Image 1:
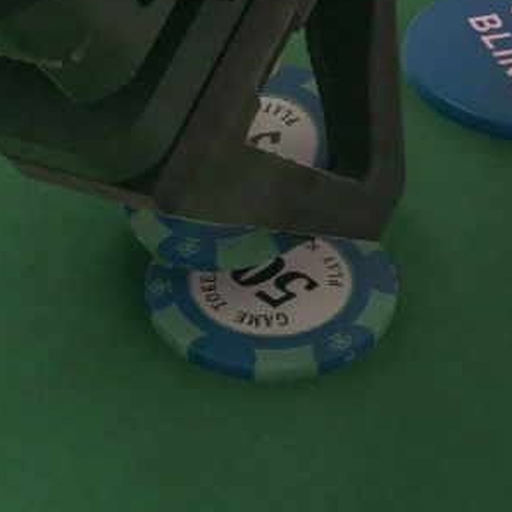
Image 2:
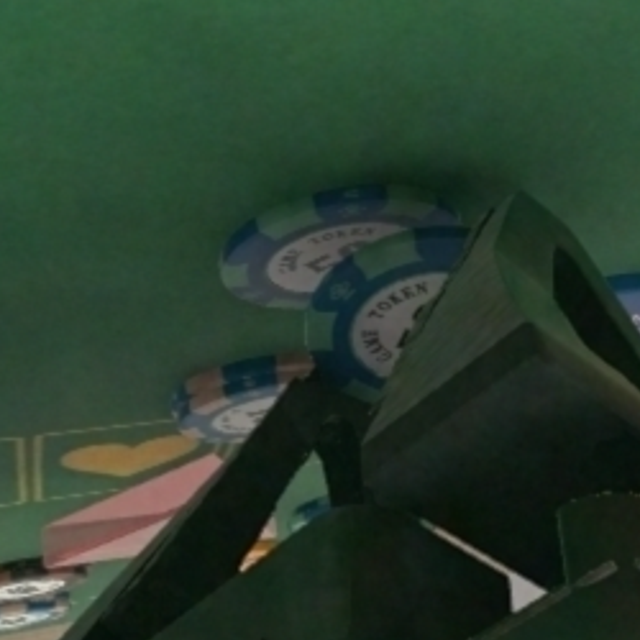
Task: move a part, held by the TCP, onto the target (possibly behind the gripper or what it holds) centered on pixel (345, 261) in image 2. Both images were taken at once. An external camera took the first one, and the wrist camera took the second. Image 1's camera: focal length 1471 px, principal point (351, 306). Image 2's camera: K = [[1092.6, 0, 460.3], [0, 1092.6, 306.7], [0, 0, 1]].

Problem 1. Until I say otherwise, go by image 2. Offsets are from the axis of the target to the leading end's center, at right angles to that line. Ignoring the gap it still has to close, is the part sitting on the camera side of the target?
Yes

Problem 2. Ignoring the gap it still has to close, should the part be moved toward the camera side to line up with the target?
No

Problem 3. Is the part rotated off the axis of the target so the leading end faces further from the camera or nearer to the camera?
further

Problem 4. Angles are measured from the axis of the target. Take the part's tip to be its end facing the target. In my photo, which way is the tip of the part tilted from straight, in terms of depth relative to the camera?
Away from the camera

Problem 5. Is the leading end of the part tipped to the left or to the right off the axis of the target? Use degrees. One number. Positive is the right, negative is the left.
3.1

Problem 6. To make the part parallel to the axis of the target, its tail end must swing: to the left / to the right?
right

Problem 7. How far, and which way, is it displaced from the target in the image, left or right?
12 mm right

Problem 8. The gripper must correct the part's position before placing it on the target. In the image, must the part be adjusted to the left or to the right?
To the left
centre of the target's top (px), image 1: (271, 278)
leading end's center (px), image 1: (246, 171)
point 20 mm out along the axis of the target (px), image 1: (271, 178)
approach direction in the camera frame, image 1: [-0.04, 0.73, 0.68]
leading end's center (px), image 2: (430, 316)
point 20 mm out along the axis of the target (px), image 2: (368, 375)
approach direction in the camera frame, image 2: [-0.22, -0.91, 0.35]
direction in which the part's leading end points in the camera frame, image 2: [-0.15, -0.72, 0.68]
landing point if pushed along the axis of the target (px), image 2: (413, 244)
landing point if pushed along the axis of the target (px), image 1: (247, 233)

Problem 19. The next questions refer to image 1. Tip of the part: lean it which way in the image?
Left
